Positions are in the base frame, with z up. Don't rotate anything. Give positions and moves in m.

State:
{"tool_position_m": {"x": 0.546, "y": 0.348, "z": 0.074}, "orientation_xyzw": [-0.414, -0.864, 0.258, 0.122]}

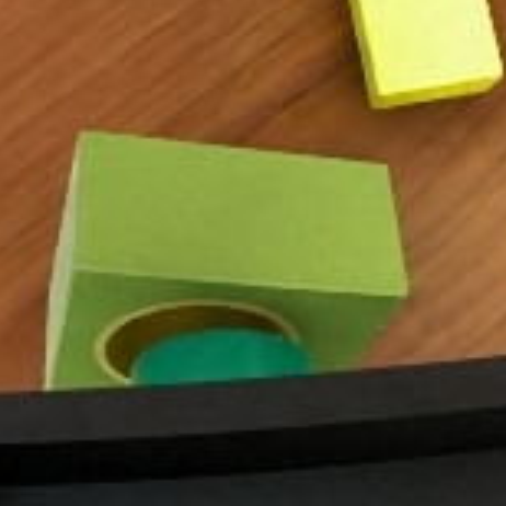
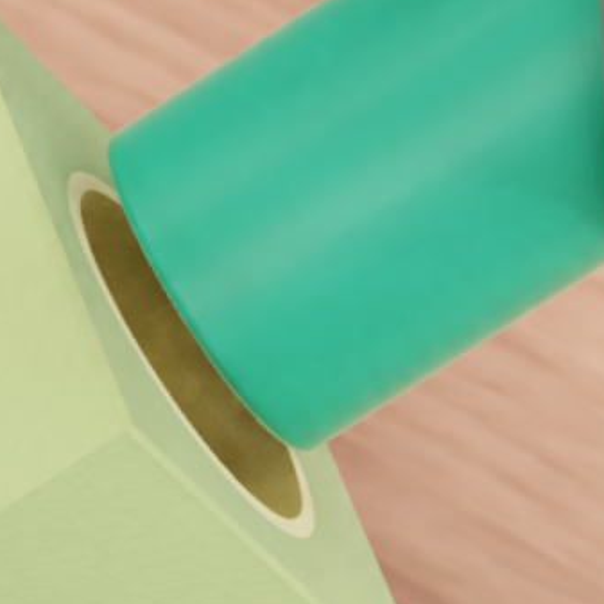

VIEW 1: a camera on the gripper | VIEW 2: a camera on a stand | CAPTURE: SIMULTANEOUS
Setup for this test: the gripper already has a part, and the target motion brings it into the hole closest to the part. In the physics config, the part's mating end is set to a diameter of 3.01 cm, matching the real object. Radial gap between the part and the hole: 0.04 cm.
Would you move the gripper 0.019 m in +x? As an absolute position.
{"x": 0.565, "y": 0.348, "z": 0.074}

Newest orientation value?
[-0.414, -0.864, 0.258, 0.122]
